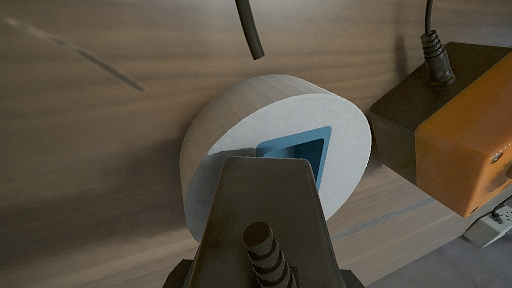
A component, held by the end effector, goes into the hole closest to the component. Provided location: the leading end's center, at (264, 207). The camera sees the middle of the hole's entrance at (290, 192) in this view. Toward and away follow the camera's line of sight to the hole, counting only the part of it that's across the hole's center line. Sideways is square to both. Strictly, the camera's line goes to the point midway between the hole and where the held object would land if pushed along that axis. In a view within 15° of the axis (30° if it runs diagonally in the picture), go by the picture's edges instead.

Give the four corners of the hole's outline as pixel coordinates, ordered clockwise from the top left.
(262, 153), (325, 137), (309, 218), (263, 236)
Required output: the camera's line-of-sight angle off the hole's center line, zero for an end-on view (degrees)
55.8°
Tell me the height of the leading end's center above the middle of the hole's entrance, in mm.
9 mm
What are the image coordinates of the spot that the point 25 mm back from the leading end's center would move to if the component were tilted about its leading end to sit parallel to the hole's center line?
(295, 267)
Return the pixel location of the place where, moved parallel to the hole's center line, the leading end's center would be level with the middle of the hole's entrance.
(256, 192)
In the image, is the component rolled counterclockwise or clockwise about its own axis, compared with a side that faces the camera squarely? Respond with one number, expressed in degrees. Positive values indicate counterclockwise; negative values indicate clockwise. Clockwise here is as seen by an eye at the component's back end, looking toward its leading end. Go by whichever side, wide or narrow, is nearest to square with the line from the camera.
-1.1
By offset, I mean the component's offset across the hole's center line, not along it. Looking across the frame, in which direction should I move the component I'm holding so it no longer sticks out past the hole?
To the right.
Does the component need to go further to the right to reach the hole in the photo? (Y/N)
Y
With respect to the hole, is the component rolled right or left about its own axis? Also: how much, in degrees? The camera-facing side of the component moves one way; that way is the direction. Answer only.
Right, 1.8°
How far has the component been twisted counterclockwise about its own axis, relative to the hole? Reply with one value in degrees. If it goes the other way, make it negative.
-1.8
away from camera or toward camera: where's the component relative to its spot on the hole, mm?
toward camera, 15 mm
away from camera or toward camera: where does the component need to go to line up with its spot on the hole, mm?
away from camera, 15 mm
